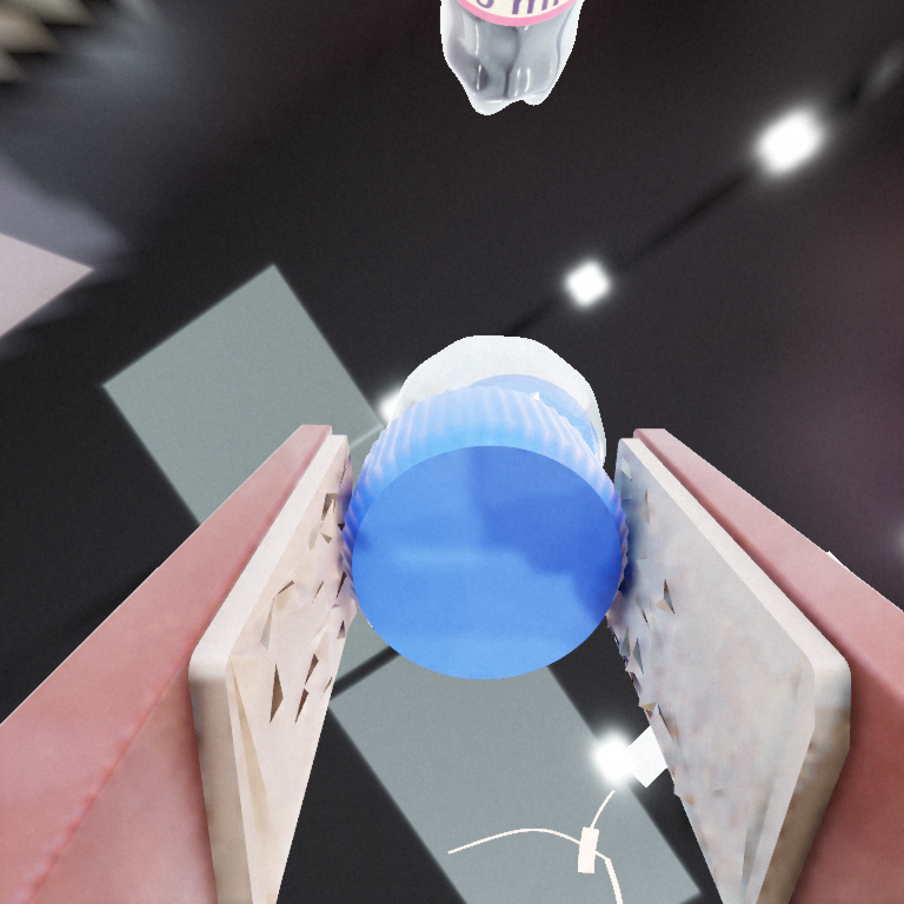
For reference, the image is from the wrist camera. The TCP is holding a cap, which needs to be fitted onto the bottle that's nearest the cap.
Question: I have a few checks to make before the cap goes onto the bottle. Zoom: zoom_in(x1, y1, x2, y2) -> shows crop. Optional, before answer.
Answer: zoom_in(220, 290, 600, 670)
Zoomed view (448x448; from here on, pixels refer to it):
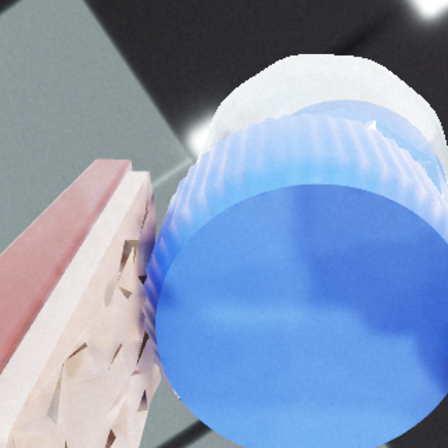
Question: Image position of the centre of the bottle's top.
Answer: (353, 214)
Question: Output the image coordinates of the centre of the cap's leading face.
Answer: (304, 251)
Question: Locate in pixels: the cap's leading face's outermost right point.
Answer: (446, 250)
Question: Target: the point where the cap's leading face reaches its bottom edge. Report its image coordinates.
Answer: (302, 371)
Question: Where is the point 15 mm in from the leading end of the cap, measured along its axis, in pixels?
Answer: (313, 326)
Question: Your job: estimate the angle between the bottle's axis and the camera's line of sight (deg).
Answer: 8 deg
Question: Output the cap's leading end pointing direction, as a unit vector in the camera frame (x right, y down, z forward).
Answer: [-0.01, -0.35, 0.94]
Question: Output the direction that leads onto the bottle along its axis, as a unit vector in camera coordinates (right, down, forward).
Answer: [0.02, -0.07, 1.00]
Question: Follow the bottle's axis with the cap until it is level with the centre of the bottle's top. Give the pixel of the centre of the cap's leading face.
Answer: (301, 232)
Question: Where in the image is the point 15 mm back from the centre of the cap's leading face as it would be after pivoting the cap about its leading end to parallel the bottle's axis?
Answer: (308, 278)
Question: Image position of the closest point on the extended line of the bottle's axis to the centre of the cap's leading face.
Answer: (368, 230)
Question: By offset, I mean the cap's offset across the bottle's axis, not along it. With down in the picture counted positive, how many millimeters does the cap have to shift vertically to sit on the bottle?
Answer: -2.3 mm
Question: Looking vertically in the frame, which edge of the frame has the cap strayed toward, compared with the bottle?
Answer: The bottom edge
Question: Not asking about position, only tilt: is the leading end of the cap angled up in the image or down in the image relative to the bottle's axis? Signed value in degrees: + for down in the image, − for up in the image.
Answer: -17
